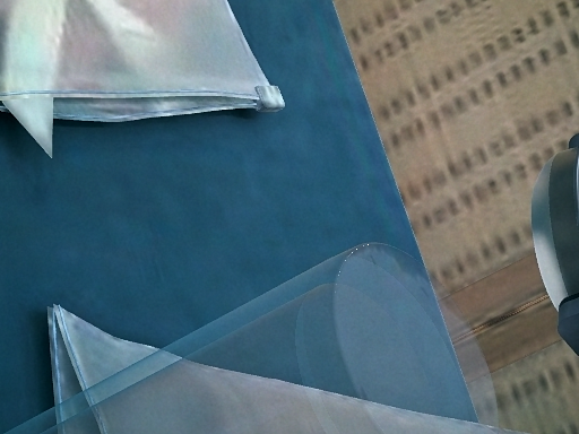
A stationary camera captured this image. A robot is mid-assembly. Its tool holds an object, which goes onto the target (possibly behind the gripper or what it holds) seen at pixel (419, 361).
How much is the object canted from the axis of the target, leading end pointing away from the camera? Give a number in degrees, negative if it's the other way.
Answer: -8
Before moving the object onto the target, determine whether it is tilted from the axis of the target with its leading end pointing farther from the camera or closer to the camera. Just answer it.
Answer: Closer
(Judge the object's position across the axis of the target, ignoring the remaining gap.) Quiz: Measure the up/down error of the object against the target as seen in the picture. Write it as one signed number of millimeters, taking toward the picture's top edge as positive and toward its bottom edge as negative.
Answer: +10.3 mm
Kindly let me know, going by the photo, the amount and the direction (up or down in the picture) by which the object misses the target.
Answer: Up, 10.3 mm
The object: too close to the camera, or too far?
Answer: Too far
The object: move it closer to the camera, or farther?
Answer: Closer
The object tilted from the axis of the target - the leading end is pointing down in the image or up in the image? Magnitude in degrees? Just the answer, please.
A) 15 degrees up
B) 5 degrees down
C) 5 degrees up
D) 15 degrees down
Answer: A
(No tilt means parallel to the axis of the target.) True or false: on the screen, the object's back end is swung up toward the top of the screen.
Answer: False
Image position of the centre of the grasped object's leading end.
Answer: (554, 248)
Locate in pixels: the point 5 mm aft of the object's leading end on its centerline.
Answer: (573, 245)
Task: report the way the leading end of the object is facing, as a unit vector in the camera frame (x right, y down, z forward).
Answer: [-0.89, 0.19, 0.40]
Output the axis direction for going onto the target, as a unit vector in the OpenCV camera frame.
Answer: [-0.75, 0.42, 0.52]
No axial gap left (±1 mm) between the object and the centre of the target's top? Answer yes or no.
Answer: No
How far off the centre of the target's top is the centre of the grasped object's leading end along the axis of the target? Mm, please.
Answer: 39.1 mm
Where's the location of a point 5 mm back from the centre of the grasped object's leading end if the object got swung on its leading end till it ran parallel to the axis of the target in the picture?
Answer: (571, 240)
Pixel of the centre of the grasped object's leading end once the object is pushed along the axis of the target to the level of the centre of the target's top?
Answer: (431, 310)
